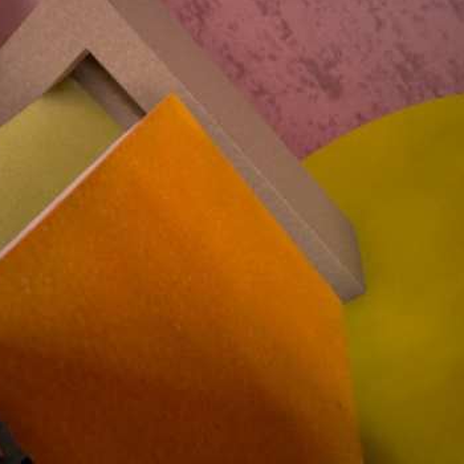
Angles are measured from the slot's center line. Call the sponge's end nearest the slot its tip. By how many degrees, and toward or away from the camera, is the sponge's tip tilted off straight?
6 degrees, away from the camera.
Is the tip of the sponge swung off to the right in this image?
Yes.
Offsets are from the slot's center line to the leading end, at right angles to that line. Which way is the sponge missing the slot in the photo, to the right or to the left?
It's missing it to the right.
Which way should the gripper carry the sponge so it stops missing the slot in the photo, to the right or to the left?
It should carry it to the left.
